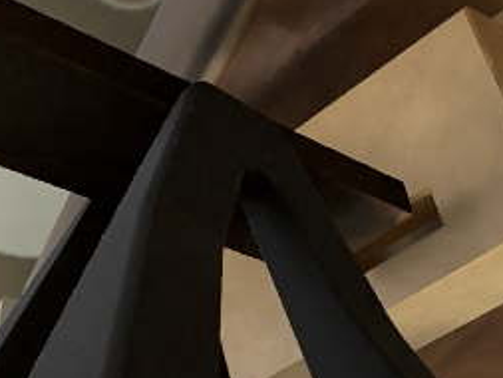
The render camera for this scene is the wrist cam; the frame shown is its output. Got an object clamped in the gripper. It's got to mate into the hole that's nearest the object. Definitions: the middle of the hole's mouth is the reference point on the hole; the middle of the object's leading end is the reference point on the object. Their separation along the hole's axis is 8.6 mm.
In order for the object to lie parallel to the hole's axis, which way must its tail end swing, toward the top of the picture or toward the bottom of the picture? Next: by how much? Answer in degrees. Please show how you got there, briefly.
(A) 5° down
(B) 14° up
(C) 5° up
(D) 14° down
Leading end at (358, 232)
50 mm back along its center line: (100, 125)
If it were straight, that would be at (112, 161)
The difference has a component of 32.8 px toward the top of the picture
At about 7.73 px/mm, that's 32.8 / 7.73 = 4.2 mm
Its tail end leans asin(4.2 / 50) = 5° that way, so its leading end points toward the bottom of the picture
So: A
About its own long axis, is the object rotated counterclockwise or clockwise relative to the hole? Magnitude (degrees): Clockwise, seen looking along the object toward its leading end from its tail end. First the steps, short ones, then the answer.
Across its leading end, its midline runs from (311, 264) to (408, 198)
Matched to the hole, that would run from (311, 263) to (409, 199)
So it's rolled about 1° counterclockwise
So: Counterclockwise, 1°
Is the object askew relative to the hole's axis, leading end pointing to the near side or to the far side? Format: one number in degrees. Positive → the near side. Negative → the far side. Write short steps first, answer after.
Leading end at (358, 232)
50 mm back along its center line: (100, 125)
If it were straight, that would be at (112, 161)
The difference has a component of 23.8 px to the far side
At about 4.69 px/mm, that's 23.8 / 4.69 = 5.1 mm
Its tail end leans asin(5.1 / 50) = 6° that way, so its leading end points to the near side
So: 6
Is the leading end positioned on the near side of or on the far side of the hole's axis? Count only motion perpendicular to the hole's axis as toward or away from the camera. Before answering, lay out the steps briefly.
Leading end at (358, 232), hole at (382, 238)
Gap along the axis ≈ 8.6 mm
Pushed straight in, it lands at (392, 242)
Its miss has a component of 10.7 px to the near side
Scale that way ≈ 5.08 px/mm
Offset = 10.7 / 5.08 = 2.1 mm
So: Near side
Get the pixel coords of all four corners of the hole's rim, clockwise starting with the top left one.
(326, 250), (428, 185), (444, 225), (338, 289)
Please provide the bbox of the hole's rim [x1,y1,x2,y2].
[326, 185, 444, 289]
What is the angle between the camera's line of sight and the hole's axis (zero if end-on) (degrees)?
39°
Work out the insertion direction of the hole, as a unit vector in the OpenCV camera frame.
[0.75, 0.26, 0.61]
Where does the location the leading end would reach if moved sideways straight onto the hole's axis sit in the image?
(348, 228)
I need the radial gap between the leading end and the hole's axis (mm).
2.1 mm
